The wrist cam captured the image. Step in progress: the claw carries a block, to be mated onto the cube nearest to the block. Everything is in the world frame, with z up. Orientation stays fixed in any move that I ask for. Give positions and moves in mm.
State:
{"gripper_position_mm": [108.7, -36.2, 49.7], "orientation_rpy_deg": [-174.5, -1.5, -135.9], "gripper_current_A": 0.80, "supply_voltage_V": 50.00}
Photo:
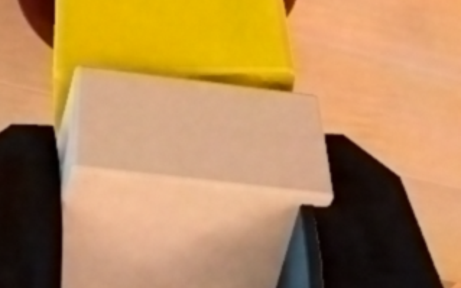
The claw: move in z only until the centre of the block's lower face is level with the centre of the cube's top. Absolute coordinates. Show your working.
Now at [108.7, -36.2, 49.7]
Move by [0.0, 0.0, -1.8]
x: 108.7 + 0.0 = 108.7
y: -36.2 + 0.0 = -36.2
z: 49.7 - 1.8 = 47.9
So: [108.7, -36.2, 47.9]
